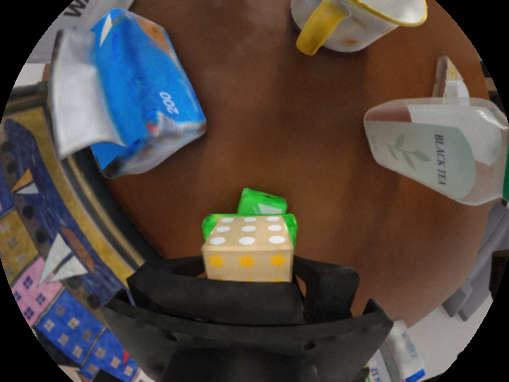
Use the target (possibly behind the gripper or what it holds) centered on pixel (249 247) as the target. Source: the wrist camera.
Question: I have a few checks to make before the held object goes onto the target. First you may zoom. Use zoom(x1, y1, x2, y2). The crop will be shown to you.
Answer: zoom(190, 160, 360, 330)
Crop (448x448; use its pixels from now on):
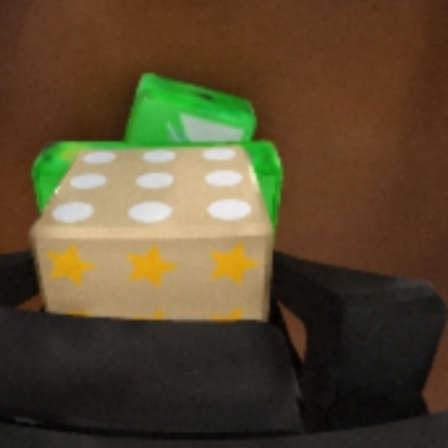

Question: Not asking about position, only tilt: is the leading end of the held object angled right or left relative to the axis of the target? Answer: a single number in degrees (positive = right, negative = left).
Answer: 1

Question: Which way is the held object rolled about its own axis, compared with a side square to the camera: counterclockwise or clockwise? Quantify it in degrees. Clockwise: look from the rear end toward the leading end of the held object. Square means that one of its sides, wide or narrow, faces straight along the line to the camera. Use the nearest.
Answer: 8° counterclockwise

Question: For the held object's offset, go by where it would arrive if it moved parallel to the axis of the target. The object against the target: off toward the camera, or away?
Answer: toward the camera

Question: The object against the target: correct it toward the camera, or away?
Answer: away

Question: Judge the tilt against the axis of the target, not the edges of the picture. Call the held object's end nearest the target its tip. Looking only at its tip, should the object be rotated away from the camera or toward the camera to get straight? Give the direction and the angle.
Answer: Toward the camera, 8°

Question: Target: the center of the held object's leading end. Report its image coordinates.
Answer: [164, 221]

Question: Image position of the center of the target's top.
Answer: [157, 230]

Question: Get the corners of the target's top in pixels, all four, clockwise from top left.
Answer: [32, 171], [281, 171], [268, 275], [52, 273]

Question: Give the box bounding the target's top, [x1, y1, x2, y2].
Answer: [32, 171, 281, 275]

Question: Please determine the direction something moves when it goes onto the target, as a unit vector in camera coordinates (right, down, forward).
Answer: [0.03, -0.34, 0.94]

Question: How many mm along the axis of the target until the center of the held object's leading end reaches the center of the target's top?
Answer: 5.3 mm

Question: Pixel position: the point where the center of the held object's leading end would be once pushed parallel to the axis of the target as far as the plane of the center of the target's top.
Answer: [165, 212]

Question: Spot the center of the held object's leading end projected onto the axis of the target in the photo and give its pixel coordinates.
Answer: [156, 239]

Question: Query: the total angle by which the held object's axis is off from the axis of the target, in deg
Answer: 8
